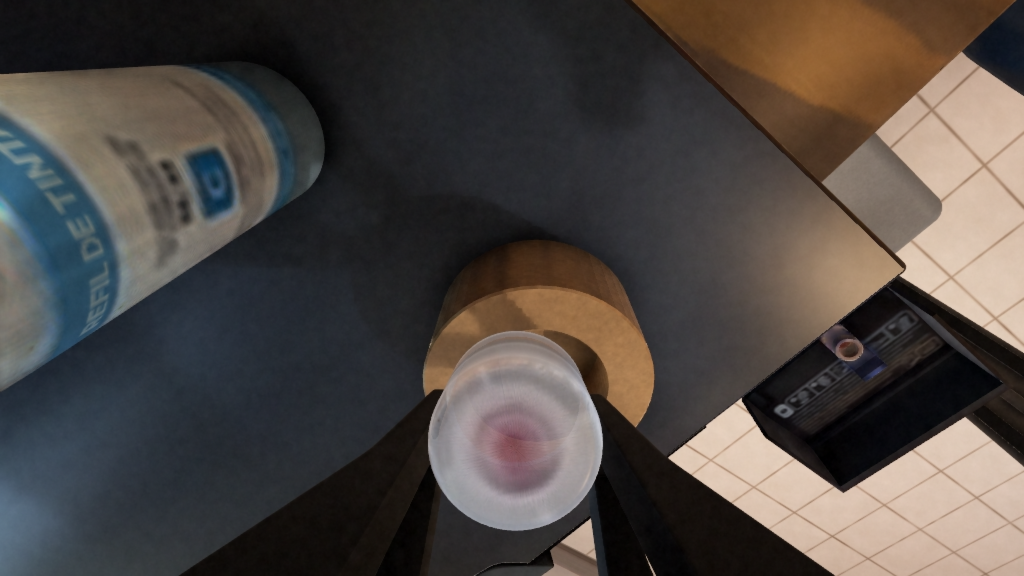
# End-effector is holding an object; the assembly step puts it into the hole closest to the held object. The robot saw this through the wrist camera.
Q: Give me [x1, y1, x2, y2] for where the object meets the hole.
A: [360, 166, 770, 576]
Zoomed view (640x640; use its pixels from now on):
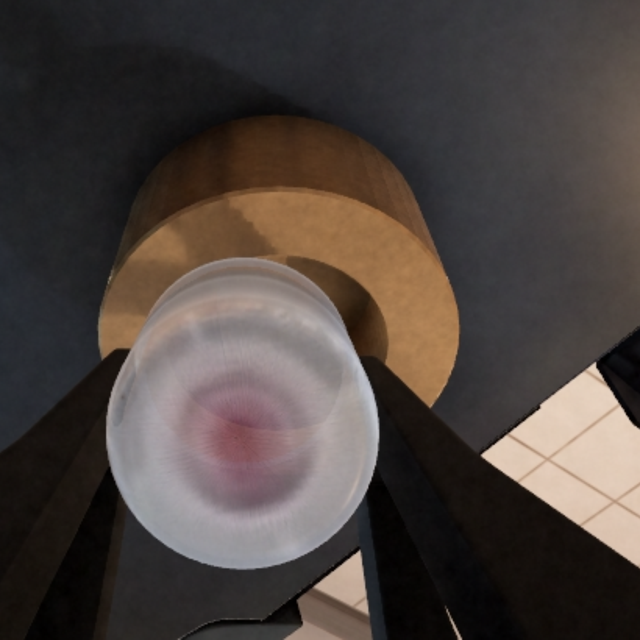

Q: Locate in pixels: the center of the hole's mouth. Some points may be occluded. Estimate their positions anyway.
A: [277, 348]

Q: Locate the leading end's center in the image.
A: [244, 364]

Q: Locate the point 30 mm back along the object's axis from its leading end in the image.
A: [242, 427]

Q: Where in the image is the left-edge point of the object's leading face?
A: [136, 365]

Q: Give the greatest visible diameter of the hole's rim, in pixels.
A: 220 px

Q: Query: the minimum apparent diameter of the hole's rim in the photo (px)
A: 174 px

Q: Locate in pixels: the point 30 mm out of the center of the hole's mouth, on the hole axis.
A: [282, 484]

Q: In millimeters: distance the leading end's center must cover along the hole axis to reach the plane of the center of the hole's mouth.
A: 10 mm

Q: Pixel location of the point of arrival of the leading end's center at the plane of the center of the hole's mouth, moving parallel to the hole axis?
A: [245, 327]

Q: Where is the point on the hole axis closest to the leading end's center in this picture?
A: [278, 386]

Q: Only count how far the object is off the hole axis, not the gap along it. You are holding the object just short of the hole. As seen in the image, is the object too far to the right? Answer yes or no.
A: No

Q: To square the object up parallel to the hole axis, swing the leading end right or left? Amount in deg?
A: Right, 1°

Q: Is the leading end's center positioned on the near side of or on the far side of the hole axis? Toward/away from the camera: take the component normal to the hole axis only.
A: Near side

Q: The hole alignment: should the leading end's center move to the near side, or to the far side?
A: Far side

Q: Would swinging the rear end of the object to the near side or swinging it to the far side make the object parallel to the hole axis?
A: Far side
